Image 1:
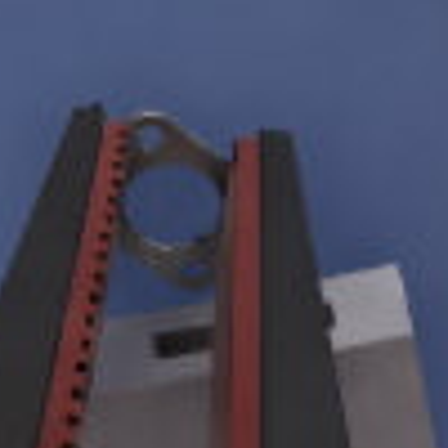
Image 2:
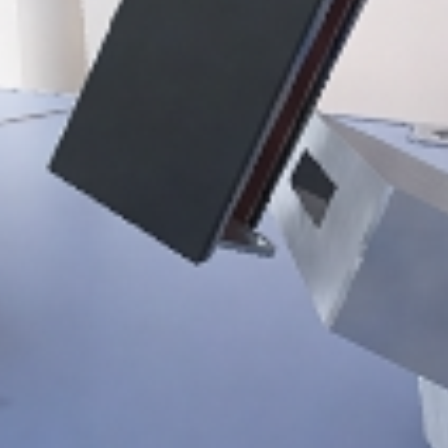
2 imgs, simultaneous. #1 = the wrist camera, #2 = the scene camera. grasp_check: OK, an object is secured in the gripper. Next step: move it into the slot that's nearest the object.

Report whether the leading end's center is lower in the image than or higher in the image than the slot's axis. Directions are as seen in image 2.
Lower
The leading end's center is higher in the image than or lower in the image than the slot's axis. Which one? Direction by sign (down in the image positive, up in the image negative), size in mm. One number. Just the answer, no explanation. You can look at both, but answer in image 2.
10
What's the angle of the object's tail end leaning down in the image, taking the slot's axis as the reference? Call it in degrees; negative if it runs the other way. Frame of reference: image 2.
1
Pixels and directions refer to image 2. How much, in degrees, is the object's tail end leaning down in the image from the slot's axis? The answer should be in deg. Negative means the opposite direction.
1
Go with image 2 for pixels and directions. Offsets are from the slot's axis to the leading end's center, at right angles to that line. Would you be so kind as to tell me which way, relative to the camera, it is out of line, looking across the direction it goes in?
Toward the camera
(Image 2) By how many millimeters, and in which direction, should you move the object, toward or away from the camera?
4 mm away from the camera
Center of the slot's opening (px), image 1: (241, 331)
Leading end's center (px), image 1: (199, 289)
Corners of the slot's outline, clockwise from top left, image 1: (151, 334), (332, 300), (336, 326), (149, 360)
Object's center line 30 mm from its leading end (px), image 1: (143, 114)
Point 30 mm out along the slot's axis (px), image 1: (192, 152)
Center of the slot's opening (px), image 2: (310, 184)
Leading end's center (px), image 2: (275, 251)
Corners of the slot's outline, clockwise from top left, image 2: (304, 145), (337, 187), (317, 230), (288, 181)
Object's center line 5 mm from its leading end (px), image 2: (241, 235)
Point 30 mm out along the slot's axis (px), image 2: (118, 90)
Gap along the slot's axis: 2 mm
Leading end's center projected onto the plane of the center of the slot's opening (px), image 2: (288, 257)
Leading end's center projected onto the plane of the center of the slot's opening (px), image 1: (202, 299)
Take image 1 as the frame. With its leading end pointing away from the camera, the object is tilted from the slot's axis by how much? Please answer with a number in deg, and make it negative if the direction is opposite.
-1
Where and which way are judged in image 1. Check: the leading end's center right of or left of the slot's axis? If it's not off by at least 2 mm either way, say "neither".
Left
